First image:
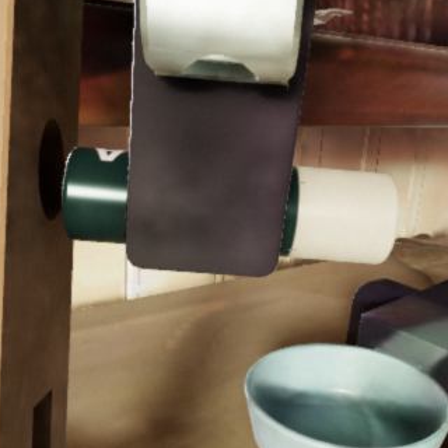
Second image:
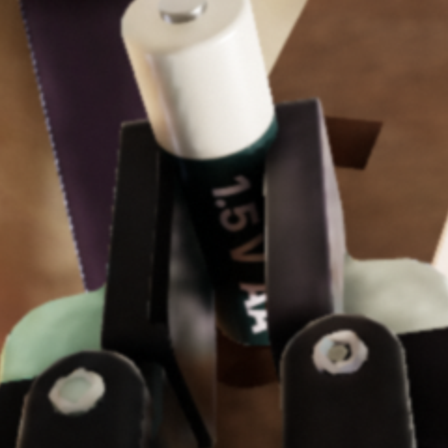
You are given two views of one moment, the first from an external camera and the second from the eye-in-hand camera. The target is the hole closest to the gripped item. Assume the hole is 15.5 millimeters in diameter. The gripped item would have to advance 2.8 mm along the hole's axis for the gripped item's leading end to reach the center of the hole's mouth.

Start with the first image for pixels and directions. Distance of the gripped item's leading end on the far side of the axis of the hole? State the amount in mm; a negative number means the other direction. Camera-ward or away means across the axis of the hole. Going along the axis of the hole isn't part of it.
-2
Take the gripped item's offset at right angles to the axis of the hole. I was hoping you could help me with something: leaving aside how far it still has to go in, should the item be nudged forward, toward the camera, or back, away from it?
back
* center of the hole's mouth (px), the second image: (253, 341)
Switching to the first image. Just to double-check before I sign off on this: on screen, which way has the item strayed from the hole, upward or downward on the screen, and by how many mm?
Downward, 3 mm
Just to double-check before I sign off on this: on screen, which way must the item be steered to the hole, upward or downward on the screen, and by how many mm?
Upward, 3 mm
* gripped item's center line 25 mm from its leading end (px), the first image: (231, 206)
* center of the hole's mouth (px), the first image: (52, 170)
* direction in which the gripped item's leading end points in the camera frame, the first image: [-0.99, -0.08, -0.06]
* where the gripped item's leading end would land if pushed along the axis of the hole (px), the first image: (49, 192)
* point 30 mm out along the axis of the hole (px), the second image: (205, 187)
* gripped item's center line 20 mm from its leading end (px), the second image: (237, 206)
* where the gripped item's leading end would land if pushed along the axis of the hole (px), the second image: (270, 324)
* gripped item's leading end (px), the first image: (68, 192)
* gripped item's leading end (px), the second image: (266, 311)
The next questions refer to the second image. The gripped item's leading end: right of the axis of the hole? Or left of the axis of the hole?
right
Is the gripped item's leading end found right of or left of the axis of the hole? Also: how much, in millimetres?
3 mm right
